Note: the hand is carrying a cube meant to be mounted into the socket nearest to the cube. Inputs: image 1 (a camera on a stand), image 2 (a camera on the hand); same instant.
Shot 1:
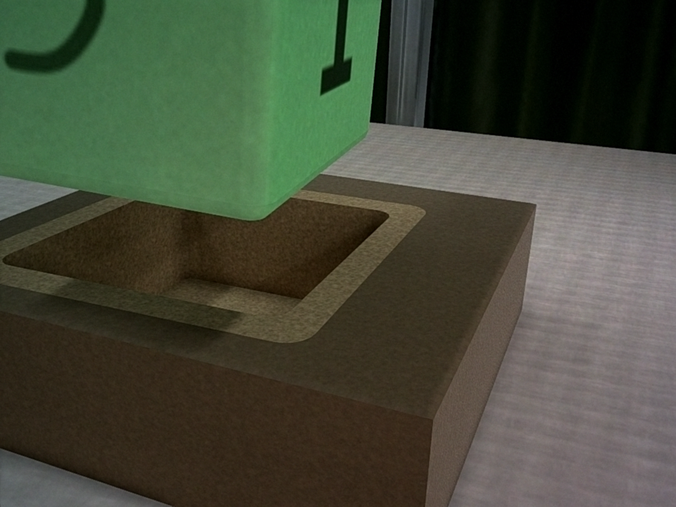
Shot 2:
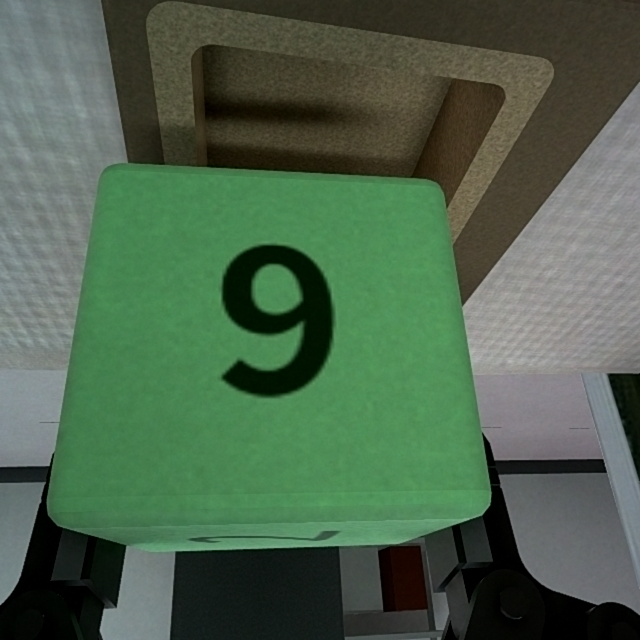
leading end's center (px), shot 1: [182, 152]
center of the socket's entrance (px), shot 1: [215, 234]
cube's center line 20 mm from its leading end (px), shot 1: [181, 65]
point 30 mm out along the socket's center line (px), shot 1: [210, 123]
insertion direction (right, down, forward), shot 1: [-0.03, 0.93, 0.38]
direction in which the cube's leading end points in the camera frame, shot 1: [-0.08, 0.91, 0.40]
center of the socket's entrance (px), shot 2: [332, 176]
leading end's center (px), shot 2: [276, 252]
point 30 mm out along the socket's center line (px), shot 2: [339, 262]
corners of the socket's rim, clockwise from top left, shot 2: [191, 42], [520, 81], [419, 258], [196, 245]
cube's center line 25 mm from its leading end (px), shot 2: [276, 339]
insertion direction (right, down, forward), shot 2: [-0.05, -0.88, 0.47]
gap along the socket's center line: 26.4 mm
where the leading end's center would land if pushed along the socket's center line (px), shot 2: [274, 176]
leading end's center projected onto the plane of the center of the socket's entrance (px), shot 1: [187, 257]
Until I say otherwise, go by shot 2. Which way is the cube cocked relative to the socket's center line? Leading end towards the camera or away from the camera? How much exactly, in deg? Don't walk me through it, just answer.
3.1° towards
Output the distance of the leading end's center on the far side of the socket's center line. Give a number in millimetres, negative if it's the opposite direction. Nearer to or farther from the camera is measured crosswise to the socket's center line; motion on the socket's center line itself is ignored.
-0.9
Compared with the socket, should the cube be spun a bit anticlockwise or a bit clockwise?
clockwise
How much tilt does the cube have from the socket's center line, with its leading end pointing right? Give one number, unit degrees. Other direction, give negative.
0.8
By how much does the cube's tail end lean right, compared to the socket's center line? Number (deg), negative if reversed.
-0.8
